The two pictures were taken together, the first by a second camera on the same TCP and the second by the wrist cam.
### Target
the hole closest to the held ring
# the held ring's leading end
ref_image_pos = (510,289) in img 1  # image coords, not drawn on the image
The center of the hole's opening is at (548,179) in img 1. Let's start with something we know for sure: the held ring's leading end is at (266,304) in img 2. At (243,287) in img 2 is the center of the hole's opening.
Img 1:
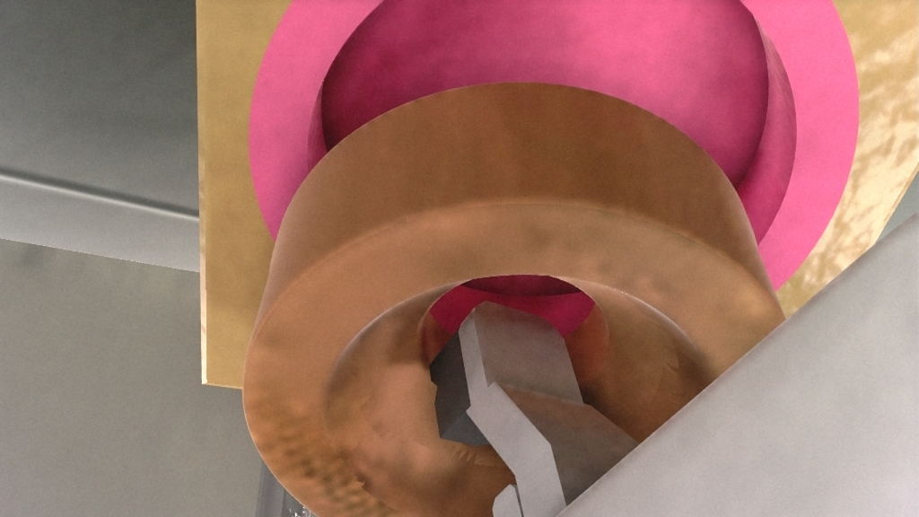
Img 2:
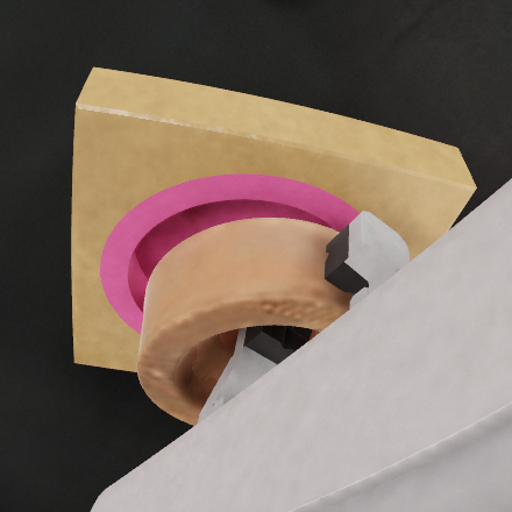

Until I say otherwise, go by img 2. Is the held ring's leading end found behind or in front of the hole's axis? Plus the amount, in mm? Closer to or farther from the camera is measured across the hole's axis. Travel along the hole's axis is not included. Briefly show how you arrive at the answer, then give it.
Img 2: leading end at (266,304), hole at (243,287)
Img 1: leading end at (510,289), hole at (548,179)
Let g be the gap along the axis, d the offset away from img 2's camera, and s the offset to the right in img 2
s ≈ 7.8 mm
In img 2 it looks 5.8 mm out along the axis: 0.77 g + 0.64 d - 0.02 s = 5.8
In img 1 it looks 17.6 mm out along the axis: 0.55 g - 0.83 d - 0.07 s = 17.6
Solving: g = 16.7 mm, d = -10.8 mm
So: 10.8 mm in front
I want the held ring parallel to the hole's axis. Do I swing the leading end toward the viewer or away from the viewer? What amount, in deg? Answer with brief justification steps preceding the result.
If it were straight, the held ring would be seen about 52° from end-on
It's seen about 51° from end-on
Its tail end leans 52 - 51 = 1° toward the viewer, so its leading end points away from the viewer
So: 1° toward
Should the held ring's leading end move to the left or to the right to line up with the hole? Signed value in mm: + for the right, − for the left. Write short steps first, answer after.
Leading end at (266,304), hole at (243,287)
Gap along the axis ≈ 16.7 mm
Pushed straight in, it lands at (264,267)
Its miss has a component of 21.7 px to the right
Scale that way ≈ 2.78 px/mm
Offset = 21.7 / 2.78 = 7.8 mm
So: -7.8
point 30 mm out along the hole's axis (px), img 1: (562,288)
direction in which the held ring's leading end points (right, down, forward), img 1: [0.01, -0.63, 0.77]
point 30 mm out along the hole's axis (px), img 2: (243,356)
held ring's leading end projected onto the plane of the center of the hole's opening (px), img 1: (507,231)
